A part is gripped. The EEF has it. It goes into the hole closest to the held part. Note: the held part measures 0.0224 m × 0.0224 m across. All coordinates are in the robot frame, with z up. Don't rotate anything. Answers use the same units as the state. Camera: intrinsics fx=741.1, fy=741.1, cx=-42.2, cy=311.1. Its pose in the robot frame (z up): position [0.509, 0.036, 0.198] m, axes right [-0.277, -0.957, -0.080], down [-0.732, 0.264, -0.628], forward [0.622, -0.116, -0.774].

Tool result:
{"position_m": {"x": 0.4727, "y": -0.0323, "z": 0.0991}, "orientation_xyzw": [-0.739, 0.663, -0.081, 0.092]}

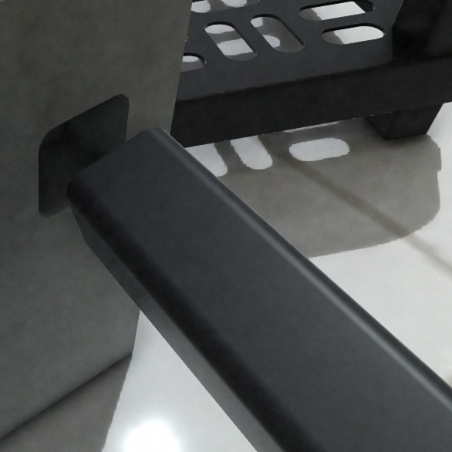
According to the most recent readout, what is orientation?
[-0.739, 0.663, -0.081, 0.092]

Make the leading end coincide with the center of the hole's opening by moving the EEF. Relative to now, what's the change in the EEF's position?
{"x": 0.0145, "y": 0.0024, "z": -0.0025}
